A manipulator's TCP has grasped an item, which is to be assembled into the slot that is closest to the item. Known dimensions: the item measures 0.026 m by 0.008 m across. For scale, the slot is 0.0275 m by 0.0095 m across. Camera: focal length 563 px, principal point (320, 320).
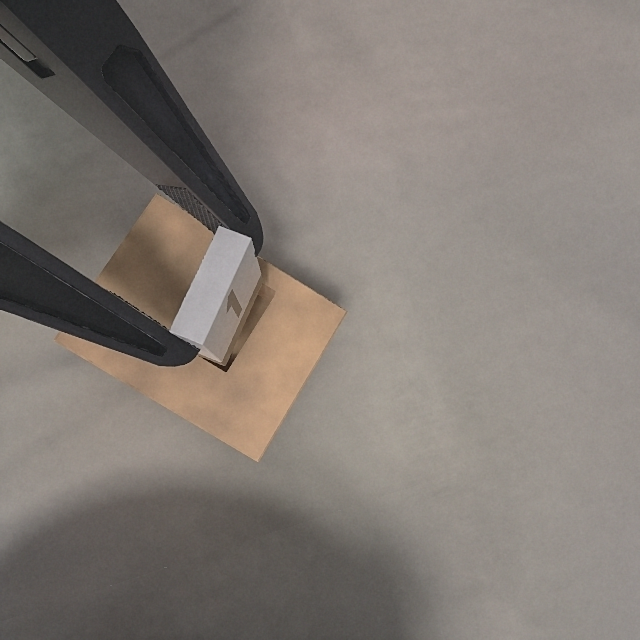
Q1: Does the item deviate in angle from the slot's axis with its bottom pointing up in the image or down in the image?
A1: down
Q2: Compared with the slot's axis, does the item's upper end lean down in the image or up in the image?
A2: up
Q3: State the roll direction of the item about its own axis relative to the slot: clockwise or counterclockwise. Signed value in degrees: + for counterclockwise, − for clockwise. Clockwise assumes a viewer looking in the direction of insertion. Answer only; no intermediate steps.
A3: 8
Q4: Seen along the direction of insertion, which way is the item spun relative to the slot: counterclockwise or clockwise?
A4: It's spun counterclockwise.
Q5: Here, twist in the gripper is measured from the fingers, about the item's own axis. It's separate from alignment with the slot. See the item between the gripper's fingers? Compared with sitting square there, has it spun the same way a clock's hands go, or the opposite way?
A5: It has spun the opposite way to a clock's hands, by 8°.
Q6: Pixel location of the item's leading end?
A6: (232, 318)
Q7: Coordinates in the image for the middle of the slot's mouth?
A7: (237, 323)
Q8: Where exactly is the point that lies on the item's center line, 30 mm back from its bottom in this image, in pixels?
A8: (214, 289)
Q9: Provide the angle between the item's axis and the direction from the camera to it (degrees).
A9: 15 degrees
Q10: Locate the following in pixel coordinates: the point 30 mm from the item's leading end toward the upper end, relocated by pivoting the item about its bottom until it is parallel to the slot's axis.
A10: (232, 301)
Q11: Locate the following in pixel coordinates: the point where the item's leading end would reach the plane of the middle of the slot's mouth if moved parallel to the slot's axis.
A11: (232, 321)
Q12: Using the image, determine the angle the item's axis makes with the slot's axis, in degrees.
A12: 9 degrees
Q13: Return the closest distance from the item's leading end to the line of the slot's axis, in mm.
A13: 1.6 mm
